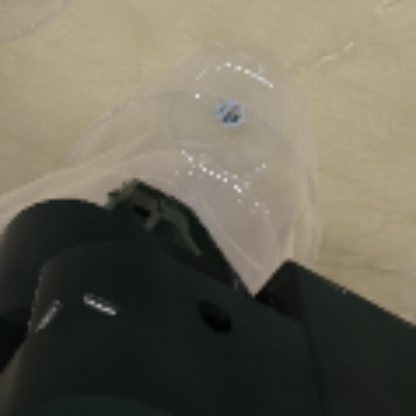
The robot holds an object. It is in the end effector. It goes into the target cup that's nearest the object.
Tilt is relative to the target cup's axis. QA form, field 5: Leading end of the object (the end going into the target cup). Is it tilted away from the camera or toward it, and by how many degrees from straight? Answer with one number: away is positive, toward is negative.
3.2°

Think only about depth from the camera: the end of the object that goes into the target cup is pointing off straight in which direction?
Away from the camera

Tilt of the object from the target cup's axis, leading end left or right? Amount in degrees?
right, 9.2°

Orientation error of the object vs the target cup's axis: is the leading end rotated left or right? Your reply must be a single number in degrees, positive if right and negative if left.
9.2

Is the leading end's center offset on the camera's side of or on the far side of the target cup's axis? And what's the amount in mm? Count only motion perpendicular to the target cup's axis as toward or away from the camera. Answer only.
camera's side, 4.4 mm

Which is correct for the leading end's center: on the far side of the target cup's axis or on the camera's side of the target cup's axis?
camera's side
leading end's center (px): (193, 230)
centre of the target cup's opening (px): (186, 217)
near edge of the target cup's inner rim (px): (229, 110)
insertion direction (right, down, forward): [0.25, -0.37, 0.89]
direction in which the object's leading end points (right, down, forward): [0.38, -0.26, 0.89]
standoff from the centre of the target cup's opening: 12.2 mm
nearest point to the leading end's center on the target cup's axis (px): (177, 237)
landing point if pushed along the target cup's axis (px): (201, 210)
